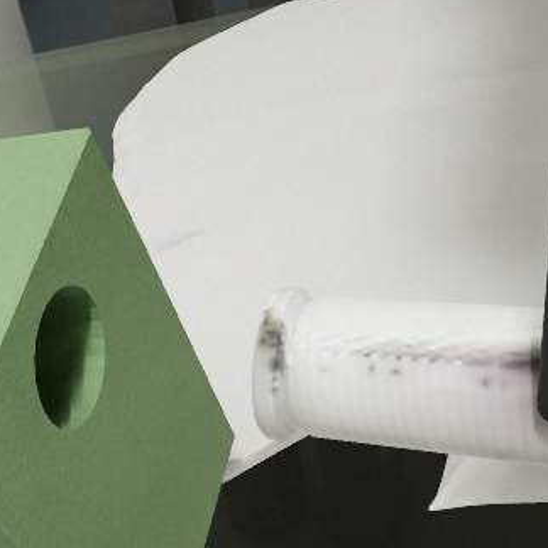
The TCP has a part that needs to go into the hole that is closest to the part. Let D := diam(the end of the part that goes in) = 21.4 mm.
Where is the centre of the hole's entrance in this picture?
(71, 357)

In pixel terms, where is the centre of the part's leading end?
(273, 363)

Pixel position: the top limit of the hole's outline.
(74, 284)

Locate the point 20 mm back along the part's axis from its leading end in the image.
(430, 375)

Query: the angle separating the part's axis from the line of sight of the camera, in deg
74.9

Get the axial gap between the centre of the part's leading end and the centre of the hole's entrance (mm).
32.4

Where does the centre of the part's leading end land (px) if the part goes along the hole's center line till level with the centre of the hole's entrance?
(70, 358)

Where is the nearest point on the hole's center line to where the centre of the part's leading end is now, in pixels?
(274, 363)

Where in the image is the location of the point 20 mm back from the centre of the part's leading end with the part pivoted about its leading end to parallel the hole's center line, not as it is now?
(429, 367)

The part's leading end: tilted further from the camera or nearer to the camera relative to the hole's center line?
nearer

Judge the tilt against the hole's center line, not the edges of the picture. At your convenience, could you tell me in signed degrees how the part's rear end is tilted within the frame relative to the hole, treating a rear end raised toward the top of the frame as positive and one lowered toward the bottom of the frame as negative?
-3.0°

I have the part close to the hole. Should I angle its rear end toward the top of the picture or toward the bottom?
Top
